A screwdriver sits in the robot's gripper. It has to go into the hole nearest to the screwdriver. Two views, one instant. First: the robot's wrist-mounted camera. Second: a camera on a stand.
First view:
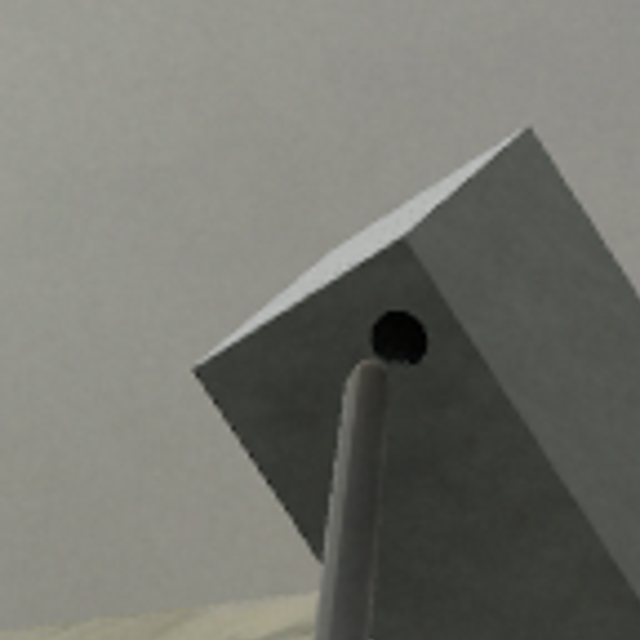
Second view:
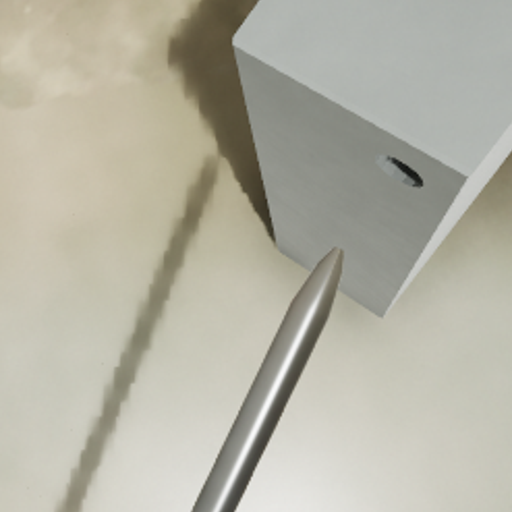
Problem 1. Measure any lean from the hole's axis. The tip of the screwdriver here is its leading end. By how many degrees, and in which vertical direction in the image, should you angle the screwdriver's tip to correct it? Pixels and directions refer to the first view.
1.8° down
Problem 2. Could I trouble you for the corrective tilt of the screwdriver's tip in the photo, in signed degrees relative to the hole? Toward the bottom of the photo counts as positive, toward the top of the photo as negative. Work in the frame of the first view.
+1.8°
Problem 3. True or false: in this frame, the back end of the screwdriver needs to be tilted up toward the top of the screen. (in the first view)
True
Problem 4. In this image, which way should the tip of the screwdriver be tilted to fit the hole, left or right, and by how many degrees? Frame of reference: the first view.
Right, 14.0 degrees
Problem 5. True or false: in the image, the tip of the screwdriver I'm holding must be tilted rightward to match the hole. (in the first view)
True
